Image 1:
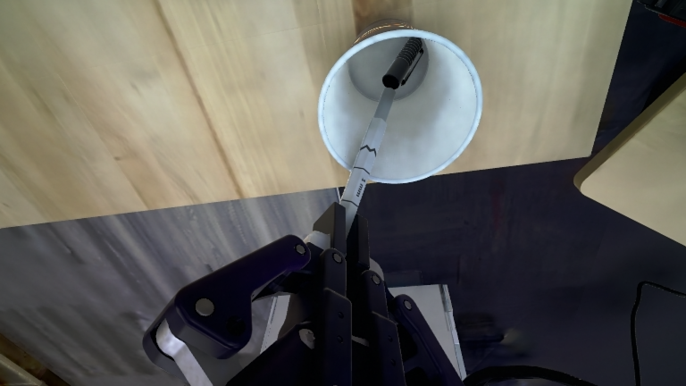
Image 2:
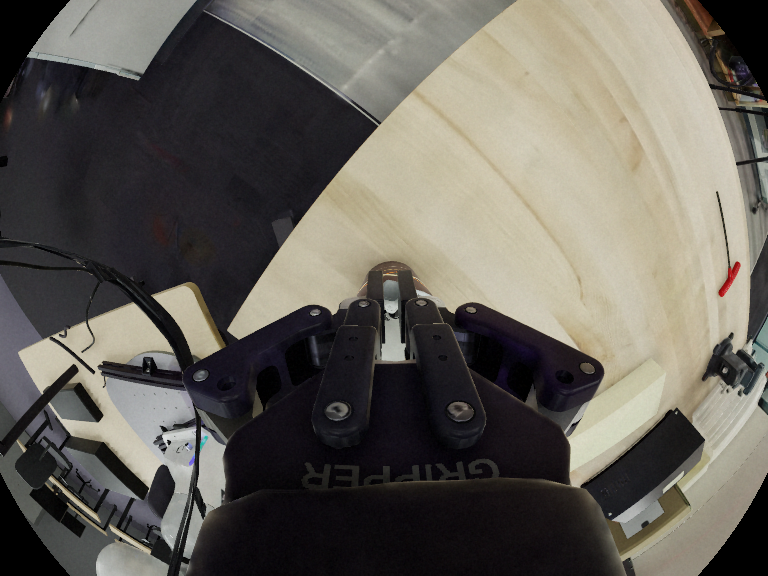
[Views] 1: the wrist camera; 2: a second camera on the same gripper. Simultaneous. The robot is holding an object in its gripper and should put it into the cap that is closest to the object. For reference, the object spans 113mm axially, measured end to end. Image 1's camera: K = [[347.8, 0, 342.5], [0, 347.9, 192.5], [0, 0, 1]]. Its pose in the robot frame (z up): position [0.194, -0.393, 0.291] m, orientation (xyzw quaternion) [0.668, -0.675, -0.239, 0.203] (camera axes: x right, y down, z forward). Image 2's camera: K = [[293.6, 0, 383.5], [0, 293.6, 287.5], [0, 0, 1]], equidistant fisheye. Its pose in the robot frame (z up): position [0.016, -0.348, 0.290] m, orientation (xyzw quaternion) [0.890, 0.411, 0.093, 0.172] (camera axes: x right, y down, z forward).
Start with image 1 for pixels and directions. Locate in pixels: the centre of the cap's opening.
x=390, y=82
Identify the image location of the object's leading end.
x=389, y=92
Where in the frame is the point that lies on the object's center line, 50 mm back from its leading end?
x=367, y=152
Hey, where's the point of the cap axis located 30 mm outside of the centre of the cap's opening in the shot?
x=371, y=111
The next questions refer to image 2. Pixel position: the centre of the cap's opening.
x=395, y=311
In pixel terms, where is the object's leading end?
x=391, y=308
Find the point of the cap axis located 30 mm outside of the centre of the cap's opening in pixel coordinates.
x=401, y=308
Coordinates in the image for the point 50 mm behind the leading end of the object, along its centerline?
x=391, y=302
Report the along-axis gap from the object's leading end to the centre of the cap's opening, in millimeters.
4.5 mm
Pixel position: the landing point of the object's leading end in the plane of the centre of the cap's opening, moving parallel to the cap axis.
x=390, y=308
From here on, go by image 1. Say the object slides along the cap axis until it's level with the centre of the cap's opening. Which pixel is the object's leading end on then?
x=391, y=88
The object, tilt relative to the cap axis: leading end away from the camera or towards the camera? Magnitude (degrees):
Towards, 2°
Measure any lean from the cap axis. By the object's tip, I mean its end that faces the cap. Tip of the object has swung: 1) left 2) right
1
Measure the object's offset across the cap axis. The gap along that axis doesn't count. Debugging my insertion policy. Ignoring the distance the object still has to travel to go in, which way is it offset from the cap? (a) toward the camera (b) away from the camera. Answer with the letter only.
b
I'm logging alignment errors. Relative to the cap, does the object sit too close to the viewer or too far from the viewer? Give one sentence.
It sits too far from the viewer.
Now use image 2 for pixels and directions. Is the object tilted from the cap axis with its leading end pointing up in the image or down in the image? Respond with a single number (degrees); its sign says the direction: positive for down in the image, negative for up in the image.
-1
